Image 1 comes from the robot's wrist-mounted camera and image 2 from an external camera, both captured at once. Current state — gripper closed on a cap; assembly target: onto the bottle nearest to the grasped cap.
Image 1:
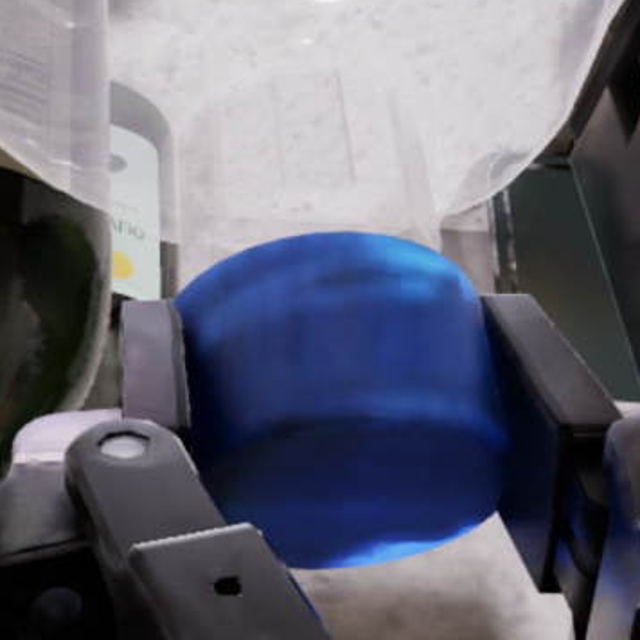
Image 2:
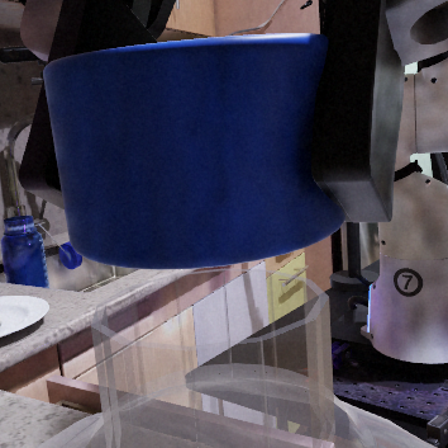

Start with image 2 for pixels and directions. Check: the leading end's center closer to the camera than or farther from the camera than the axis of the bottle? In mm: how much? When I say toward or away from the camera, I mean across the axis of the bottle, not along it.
2 mm farther

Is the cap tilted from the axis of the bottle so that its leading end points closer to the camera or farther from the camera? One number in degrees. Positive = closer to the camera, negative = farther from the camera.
-3.2

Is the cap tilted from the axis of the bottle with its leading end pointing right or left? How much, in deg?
0.9° right

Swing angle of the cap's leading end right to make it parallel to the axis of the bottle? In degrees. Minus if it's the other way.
-0.9
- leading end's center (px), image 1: (317, 325)
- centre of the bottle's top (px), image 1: (309, 272)
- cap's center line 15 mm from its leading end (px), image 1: (329, 423)
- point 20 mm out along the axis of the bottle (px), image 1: (323, 390)
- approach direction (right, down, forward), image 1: [-0.02, -0.81, 0.59]
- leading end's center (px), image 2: (209, 227)
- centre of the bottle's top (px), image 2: (209, 301)
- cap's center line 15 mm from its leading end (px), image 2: (199, 130)
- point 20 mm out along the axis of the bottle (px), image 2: (198, 172)
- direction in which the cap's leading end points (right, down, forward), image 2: [0.09, 0.97, 0.23]
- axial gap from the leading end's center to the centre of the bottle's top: 11 mm
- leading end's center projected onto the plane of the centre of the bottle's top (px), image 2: (214, 295)
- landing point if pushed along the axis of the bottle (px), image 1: (309, 261)
